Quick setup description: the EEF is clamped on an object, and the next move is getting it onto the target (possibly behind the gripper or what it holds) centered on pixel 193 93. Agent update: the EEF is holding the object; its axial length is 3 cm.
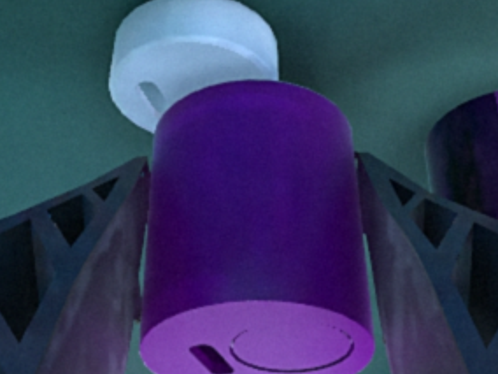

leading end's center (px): (252, 140)
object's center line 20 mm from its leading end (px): (255, 274)
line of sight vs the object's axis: 55°
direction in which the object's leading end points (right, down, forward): [0.00, -0.74, 0.67]
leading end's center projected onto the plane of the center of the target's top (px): (253, 123)

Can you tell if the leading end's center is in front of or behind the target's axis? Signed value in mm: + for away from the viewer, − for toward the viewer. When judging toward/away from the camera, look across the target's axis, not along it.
6.3

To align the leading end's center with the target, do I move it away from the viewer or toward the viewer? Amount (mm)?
6.3 mm toward

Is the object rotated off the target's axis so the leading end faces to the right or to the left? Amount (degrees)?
1° left

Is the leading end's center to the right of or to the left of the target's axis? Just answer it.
right

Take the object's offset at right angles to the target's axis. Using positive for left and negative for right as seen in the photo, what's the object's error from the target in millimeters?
-8.3 mm
